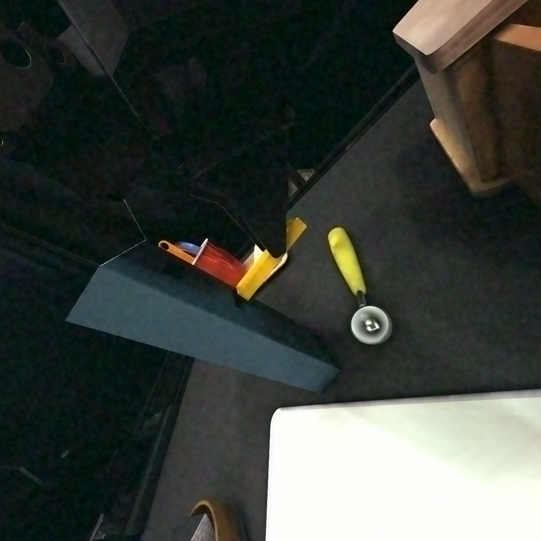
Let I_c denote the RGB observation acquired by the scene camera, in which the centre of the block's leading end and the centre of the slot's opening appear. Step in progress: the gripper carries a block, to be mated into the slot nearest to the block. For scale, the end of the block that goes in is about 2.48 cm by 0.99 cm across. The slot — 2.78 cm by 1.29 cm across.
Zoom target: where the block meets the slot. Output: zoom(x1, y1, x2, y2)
zoom(190, 180, 340, 330)
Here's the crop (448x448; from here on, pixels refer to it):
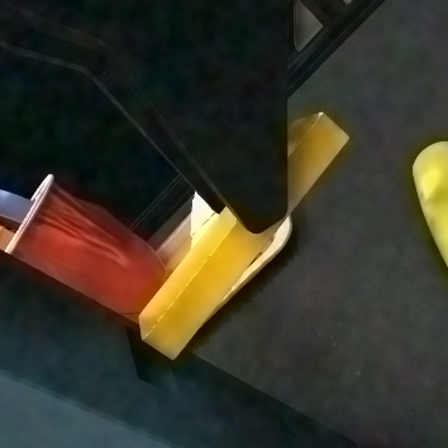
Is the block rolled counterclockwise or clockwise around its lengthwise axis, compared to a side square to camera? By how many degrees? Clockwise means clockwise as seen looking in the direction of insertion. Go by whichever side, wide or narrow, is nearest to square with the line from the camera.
counterclockwise, 14°
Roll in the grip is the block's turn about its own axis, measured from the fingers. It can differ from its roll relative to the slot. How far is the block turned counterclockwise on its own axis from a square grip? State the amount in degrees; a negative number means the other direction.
-9
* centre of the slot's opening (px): (151, 359)
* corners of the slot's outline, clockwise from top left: (124, 324), (162, 344), (182, 399), (138, 378)
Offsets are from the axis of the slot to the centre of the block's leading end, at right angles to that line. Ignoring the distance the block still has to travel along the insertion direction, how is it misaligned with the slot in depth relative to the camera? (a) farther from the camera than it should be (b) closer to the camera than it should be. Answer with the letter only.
a
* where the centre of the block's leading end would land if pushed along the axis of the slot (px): (150, 342)
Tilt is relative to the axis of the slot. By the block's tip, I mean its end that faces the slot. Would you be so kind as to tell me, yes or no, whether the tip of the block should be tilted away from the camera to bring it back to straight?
Yes
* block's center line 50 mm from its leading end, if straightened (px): (261, 194)
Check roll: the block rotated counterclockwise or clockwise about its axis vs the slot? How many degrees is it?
clockwise, 11°
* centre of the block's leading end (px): (153, 338)
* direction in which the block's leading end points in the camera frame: [-0.62, 0.79, 0.01]
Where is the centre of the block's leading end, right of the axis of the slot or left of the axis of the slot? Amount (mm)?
left, 3 mm
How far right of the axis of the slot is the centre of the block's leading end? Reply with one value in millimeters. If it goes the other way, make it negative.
-3
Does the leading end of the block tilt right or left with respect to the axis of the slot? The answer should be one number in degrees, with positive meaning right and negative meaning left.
-1
